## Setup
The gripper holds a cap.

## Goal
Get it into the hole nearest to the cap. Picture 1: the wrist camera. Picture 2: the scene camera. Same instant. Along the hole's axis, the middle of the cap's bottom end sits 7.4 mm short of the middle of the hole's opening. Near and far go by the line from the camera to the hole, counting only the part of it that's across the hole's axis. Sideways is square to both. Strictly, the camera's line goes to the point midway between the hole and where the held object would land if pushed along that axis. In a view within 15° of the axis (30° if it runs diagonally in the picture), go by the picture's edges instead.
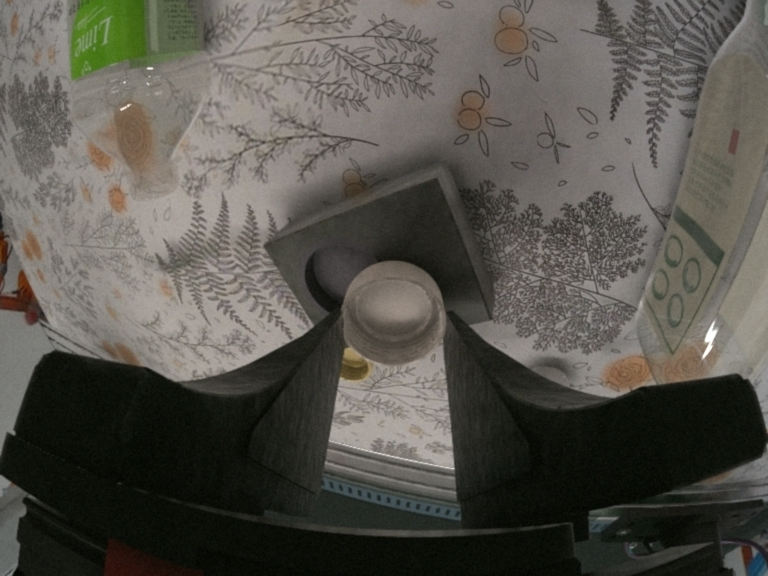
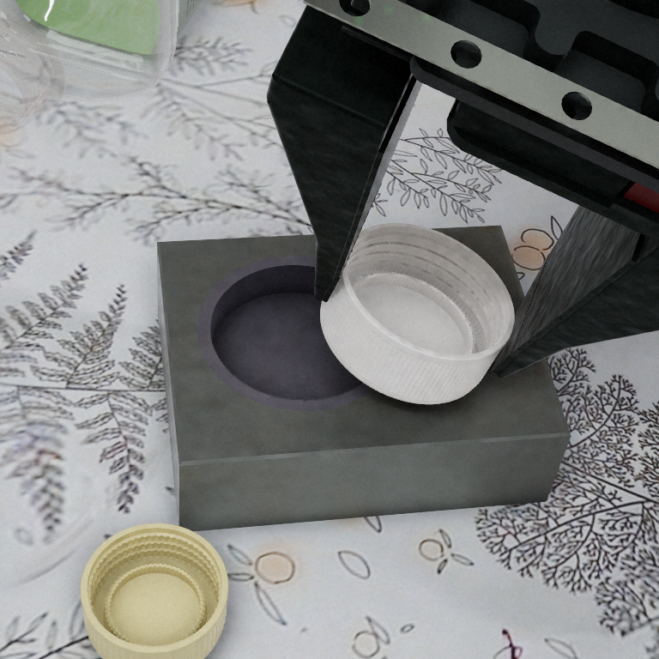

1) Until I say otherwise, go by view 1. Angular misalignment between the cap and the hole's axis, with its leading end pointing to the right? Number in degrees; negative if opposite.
-9
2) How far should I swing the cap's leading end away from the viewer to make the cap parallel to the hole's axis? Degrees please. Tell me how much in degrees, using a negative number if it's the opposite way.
-12
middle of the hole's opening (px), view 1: (346, 284)
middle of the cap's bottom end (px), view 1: (393, 303)
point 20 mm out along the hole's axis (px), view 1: (329, 311)
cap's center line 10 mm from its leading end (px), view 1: (393, 316)
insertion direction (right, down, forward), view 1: [0.26, -0.55, 0.79]
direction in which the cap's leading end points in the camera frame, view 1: [0.04, -0.45, 0.89]
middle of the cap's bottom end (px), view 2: (401, 338)
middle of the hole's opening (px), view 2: (299, 329)
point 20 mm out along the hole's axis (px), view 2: (306, 270)
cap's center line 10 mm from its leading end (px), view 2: (418, 308)
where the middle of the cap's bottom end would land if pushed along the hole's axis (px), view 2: (396, 359)
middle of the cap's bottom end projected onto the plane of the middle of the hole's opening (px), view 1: (397, 293)
